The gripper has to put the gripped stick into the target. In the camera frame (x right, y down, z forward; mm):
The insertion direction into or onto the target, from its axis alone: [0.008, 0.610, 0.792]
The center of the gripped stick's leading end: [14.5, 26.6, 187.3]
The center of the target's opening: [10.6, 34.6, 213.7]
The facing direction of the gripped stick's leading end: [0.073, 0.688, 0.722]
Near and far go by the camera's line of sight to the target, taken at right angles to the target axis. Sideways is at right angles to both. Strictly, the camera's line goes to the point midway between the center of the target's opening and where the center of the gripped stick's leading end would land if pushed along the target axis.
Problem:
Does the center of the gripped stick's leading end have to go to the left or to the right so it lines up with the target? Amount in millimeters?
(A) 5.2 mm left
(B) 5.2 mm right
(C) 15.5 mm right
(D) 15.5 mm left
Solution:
A
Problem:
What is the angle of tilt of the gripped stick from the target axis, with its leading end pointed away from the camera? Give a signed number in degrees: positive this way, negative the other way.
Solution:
-6
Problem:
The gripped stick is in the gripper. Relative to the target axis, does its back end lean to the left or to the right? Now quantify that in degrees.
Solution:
Left, 4°
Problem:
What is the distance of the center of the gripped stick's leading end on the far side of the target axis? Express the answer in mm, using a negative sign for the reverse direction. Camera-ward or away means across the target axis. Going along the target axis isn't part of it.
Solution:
-9.3
